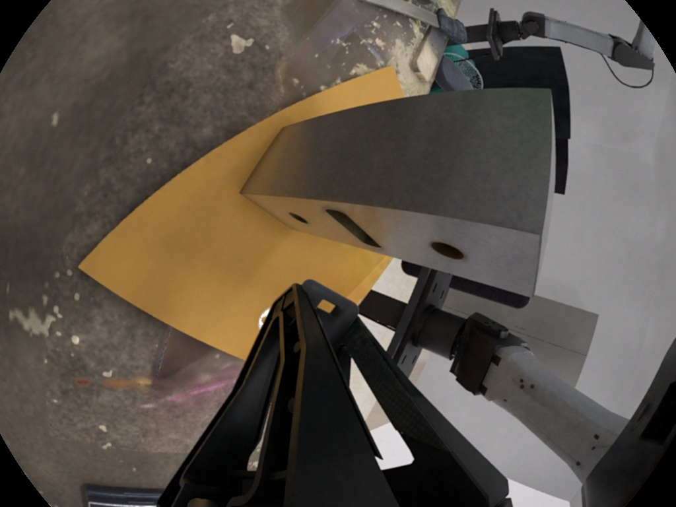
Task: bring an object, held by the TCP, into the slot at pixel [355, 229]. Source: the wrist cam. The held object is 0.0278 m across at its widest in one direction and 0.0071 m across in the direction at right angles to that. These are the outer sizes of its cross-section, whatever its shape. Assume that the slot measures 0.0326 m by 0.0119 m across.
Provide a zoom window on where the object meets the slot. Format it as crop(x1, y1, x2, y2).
crop(290, 150, 500, 360)
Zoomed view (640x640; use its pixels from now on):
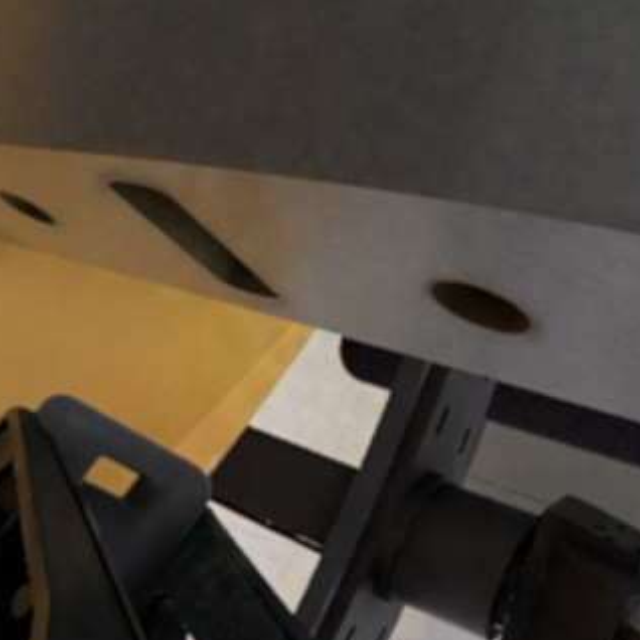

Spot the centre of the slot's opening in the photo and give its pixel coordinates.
(198, 244)

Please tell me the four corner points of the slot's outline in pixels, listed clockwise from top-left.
(97, 177), (160, 186), (286, 303), (227, 287)

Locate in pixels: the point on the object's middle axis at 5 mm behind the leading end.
(117, 470)

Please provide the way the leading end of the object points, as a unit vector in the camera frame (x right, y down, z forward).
[0.59, -0.80, -0.09]

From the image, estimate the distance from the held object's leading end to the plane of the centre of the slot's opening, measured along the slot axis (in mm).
27.5 mm

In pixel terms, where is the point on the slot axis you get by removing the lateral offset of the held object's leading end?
(109, 422)

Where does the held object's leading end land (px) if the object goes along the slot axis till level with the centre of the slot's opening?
(247, 224)

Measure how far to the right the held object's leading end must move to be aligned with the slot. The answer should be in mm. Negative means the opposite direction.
-4.5

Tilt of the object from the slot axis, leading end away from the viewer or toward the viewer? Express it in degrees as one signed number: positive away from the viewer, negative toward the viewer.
-14

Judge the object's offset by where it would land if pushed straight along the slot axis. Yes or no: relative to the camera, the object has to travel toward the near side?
No

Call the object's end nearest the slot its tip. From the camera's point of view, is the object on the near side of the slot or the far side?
The near side.

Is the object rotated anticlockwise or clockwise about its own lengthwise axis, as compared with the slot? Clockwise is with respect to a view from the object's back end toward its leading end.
anticlockwise

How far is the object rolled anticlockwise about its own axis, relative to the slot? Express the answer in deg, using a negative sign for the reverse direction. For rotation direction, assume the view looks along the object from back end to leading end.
+14
